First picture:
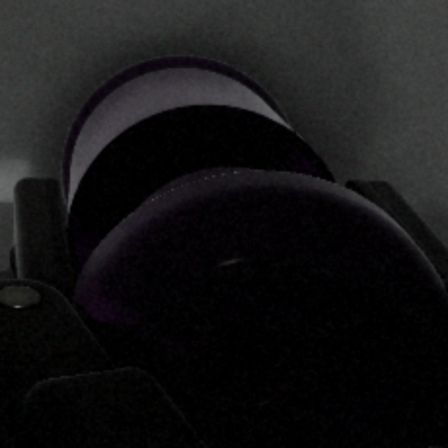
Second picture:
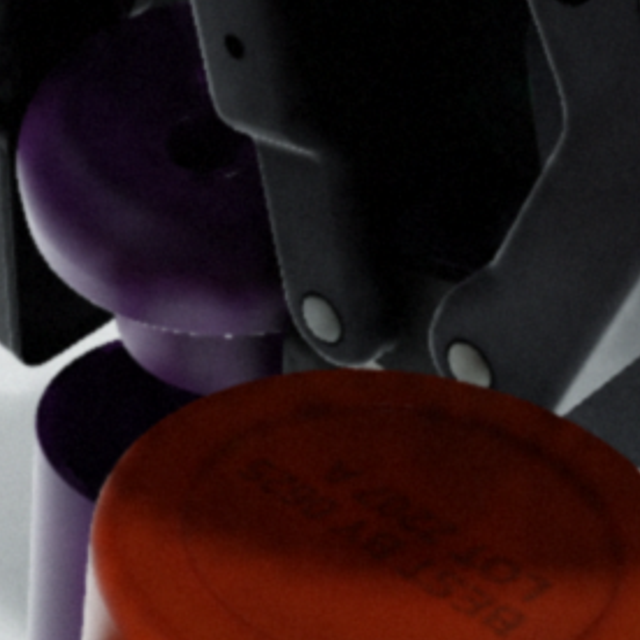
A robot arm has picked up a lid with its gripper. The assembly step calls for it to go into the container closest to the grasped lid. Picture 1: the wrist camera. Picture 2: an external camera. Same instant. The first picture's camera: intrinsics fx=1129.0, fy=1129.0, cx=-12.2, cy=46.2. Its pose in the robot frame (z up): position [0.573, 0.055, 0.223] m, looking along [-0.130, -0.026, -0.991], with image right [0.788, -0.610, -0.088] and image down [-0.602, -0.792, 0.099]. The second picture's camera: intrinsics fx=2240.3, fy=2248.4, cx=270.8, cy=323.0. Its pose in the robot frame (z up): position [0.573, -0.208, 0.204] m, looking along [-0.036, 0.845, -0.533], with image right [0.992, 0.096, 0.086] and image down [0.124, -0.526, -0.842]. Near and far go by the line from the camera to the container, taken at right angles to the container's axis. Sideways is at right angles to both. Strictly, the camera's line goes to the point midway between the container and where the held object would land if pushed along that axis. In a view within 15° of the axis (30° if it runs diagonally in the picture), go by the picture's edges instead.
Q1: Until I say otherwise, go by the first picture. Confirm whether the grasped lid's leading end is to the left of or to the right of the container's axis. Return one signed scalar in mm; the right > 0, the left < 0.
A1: +1.1
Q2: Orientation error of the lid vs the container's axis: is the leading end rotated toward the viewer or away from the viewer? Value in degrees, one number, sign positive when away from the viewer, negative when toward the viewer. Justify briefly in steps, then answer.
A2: If it were straight, the lid would be seen about 18° from end-on
It's seen about 32° from end-on
Its tail end leans 32 - 18 = 14° away from the viewer, so its leading end points toward the viewer
Answer: -14
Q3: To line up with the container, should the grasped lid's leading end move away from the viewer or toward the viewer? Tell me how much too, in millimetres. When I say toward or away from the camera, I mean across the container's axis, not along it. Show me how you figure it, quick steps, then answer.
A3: The first picture: leading end at (222, 262), container at (206, 243)
The second picture: leading end at (242, 304), container at (218, 424)
Let g be the gap along the axis, d the offset away from the first picture's camera, and s the offset to the right in the first picture
s ≈ 1.1 mm
In the first picture it looks 3.1 mm out along the axis: 0.28 g + 0.96 d - 0.01 s = 3.1
In the second picture it looks 13.8 mm out along the axis: 0.82 g - 0.54 d - 0.19 s = 13.8
Solving: g = 16.1 mm, d = -1.5 mm
Answer: 1.5 mm away
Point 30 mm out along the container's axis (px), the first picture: (231, 309)
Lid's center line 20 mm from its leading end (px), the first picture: (252, 348)
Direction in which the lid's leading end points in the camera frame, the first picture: [0.02, -0.34, 0.94]
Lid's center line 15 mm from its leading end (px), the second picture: (236, 205)
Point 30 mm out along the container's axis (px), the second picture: (238, 200)
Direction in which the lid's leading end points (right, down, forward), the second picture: [0.03, 0.70, 0.71]
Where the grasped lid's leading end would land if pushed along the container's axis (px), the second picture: (231, 420)
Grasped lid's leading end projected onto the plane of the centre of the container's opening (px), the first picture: (209, 231)
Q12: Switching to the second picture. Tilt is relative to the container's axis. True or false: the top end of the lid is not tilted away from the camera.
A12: True
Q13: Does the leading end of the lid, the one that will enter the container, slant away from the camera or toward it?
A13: away
